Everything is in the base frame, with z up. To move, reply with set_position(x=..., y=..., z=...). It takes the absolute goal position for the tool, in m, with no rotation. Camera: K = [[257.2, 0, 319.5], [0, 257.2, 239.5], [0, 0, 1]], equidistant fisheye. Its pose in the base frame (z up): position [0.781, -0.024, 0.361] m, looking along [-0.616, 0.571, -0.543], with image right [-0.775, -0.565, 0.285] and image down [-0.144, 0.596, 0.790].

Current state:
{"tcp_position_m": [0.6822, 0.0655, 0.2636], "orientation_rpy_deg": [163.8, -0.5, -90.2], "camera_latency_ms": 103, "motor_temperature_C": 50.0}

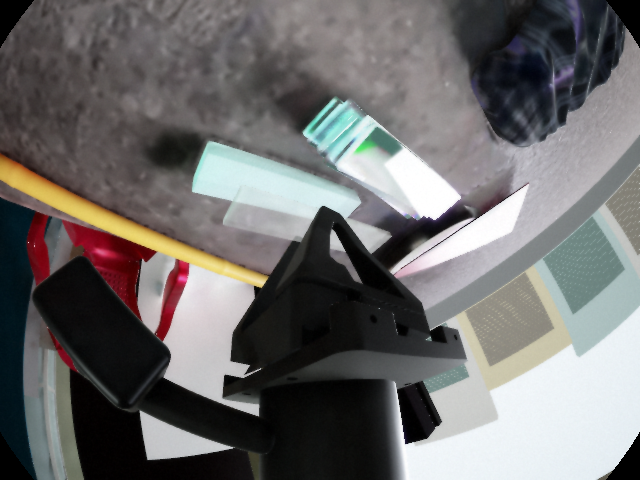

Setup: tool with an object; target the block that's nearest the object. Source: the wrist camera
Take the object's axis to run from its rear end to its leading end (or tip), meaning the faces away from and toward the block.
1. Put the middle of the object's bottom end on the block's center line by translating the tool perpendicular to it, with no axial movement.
set_position(x=0.6994, y=0.0680, z=0.2636)

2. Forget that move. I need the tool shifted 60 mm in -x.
set_position(x=0.6222, y=0.0655, z=0.2636)
